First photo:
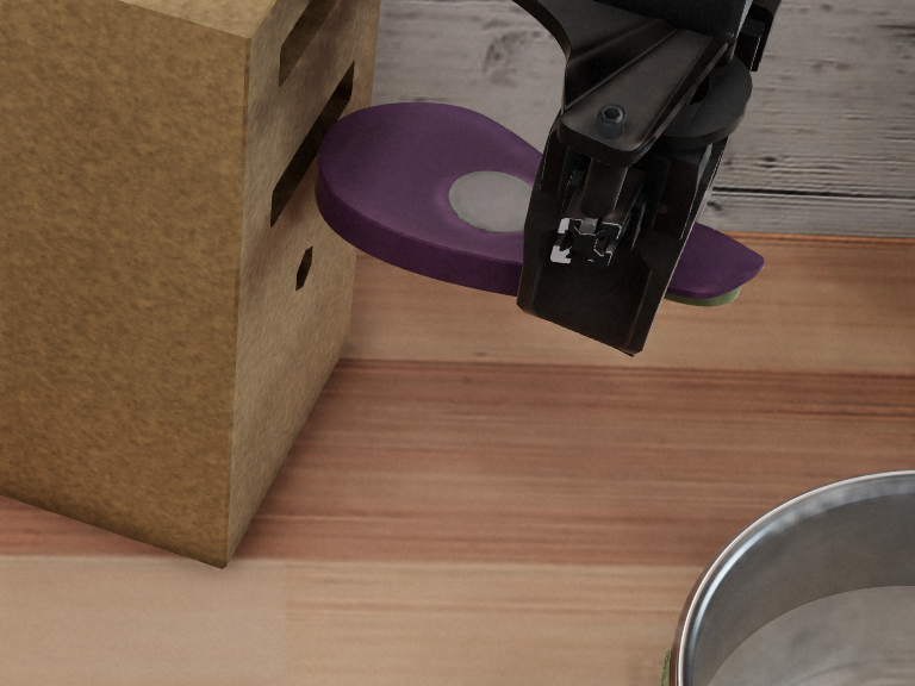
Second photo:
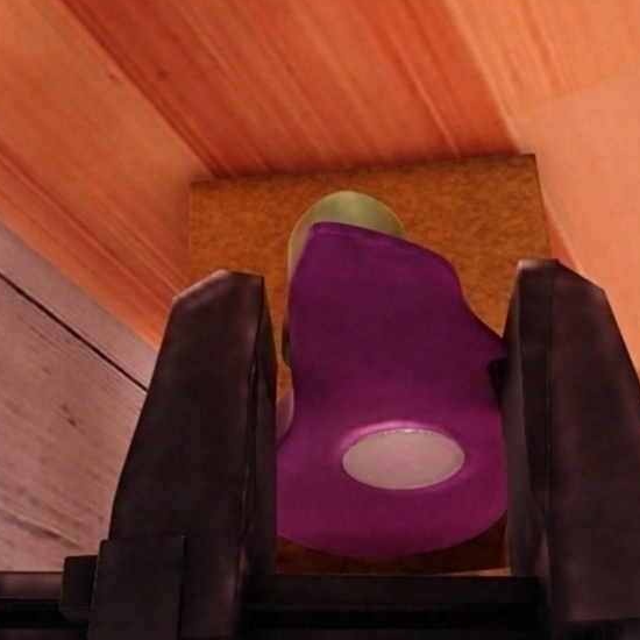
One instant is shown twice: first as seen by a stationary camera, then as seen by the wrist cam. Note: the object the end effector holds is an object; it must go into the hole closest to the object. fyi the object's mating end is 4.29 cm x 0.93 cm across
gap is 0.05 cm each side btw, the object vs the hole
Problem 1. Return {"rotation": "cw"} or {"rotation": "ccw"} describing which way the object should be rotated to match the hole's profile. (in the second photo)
{"rotation": "ccw"}
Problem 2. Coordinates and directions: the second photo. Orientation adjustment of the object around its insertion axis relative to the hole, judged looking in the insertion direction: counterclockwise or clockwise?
counterclockwise
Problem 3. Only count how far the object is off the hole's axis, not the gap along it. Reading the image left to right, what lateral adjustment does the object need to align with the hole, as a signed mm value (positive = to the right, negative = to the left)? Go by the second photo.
+1 mm
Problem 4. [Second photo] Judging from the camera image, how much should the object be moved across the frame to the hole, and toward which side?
1 mm toward the right
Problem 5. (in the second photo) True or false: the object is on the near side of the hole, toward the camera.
False
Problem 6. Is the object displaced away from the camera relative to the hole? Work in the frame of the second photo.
Yes
